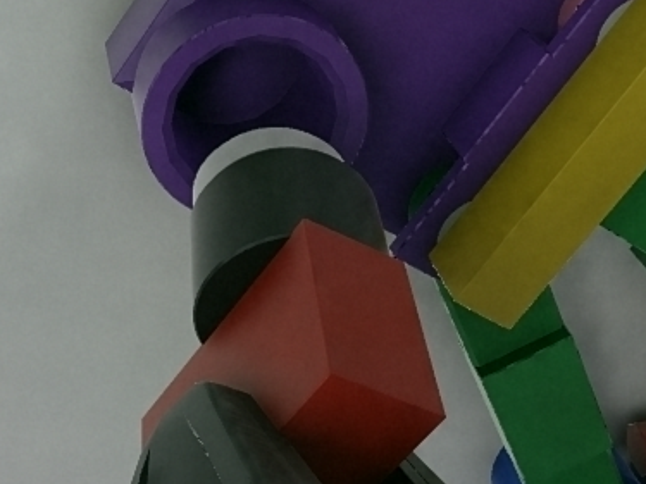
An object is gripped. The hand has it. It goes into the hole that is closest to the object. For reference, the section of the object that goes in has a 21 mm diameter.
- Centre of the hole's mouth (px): [257, 123]
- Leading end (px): [270, 183]
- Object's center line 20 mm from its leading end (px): [285, 286]
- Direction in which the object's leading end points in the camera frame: [-0.10, -0.57, 0.82]
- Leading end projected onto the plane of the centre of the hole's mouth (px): [248, 129]
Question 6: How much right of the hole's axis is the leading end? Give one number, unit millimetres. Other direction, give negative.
-1.5
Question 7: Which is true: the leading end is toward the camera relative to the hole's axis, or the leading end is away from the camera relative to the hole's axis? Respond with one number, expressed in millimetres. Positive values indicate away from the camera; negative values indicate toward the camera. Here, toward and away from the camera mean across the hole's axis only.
0.3
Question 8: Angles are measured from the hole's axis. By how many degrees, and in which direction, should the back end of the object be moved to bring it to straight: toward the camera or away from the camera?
6°, toward the camera
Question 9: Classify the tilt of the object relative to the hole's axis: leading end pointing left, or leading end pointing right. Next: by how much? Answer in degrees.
9° right
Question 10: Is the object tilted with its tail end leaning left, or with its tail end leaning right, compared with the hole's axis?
Left
